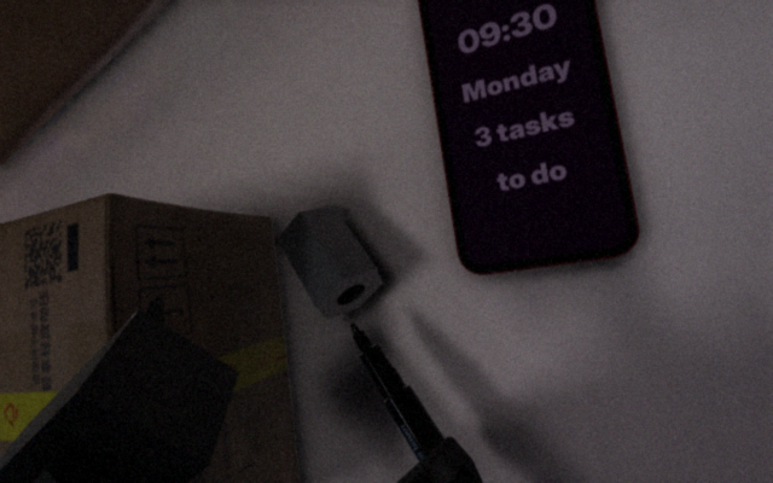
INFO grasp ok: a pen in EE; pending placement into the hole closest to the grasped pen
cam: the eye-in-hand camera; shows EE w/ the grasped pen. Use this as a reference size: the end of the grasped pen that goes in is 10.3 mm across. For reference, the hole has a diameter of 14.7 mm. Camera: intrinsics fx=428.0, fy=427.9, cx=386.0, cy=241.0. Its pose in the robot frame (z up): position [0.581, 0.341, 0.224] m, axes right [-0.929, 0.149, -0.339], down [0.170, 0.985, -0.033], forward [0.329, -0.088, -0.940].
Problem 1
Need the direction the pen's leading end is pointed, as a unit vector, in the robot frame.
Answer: [0.50, -0.86, -0.11]
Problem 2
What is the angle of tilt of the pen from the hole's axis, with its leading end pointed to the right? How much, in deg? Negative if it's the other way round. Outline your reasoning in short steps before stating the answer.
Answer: Leading end at [351, 323]
50 mm back along its center line: [414, 422]
If it were straight, that would be at [412, 422]
The difference has a component of 1.9 px to the right
At about 2.48 px/mm, that's 1.9 / 2.48 = 0.8 mm
Its rear end leans asin(0.8 / 50) = 1° that way, so its leading end points to the left
Answer: -1
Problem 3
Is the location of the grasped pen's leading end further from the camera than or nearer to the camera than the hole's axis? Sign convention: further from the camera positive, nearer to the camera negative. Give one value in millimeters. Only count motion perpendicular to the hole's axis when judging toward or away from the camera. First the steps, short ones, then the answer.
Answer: Leading end at [351, 323], hole at [351, 294]
Gap along the axis ≈ 10.0 mm
Pushed straight in, it lands at [340, 306]
Its miss has a component of 4.2 px further from the camera
Scale that way ≈ 0.89 px/mm
Offset = 4.2 / 0.89 = 4.7 mm
Answer: +4.7
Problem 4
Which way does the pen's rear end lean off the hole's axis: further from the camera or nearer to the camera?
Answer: Further
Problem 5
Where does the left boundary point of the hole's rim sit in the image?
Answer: [337, 303]
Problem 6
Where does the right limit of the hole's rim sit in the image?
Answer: [364, 286]
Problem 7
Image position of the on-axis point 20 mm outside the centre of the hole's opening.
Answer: [373, 329]
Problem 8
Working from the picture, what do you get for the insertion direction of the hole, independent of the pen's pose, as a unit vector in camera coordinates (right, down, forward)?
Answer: [-0.53, -0.71, 0.47]
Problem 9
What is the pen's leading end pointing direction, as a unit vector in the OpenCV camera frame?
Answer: [-0.55, -0.76, 0.34]
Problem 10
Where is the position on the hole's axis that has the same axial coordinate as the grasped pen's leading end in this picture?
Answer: [362, 311]
